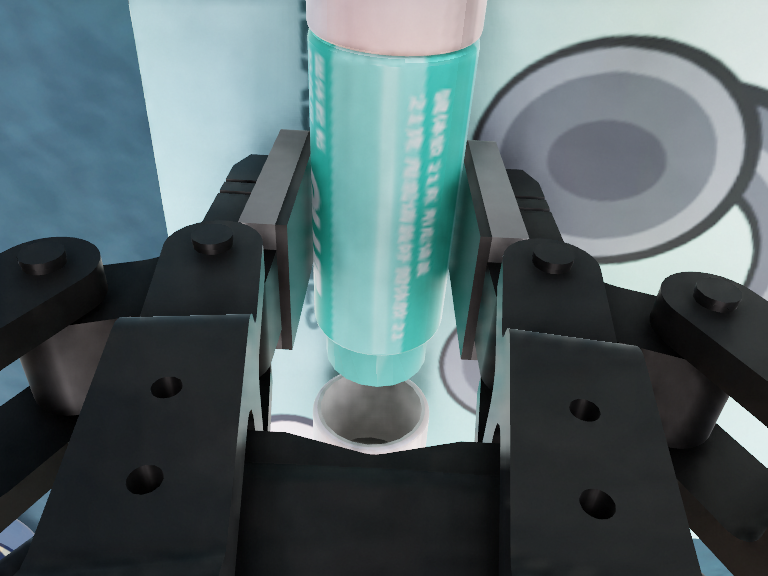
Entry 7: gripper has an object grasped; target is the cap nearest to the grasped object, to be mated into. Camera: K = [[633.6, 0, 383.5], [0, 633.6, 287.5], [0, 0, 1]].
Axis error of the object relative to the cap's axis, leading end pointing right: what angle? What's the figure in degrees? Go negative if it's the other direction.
-1
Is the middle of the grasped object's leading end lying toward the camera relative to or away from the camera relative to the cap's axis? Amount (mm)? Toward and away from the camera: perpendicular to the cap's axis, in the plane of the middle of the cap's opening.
Away, 2.4 mm
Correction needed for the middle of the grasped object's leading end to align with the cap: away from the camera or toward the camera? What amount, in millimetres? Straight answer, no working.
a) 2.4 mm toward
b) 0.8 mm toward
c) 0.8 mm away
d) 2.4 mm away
a
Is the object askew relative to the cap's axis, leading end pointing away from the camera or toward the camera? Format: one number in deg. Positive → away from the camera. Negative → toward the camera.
4
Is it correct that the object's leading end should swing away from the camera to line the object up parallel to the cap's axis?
No
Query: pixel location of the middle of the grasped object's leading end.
(376, 349)
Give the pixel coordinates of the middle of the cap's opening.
(371, 405)
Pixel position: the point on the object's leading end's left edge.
(326, 347)
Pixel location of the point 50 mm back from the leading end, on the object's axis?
(388, 128)
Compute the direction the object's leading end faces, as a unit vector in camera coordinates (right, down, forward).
[-0.05, 0.78, 0.62]
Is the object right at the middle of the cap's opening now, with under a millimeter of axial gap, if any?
No
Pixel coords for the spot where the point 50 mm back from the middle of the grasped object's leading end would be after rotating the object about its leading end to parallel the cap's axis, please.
(386, 119)
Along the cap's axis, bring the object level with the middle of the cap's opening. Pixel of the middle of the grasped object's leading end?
(374, 398)
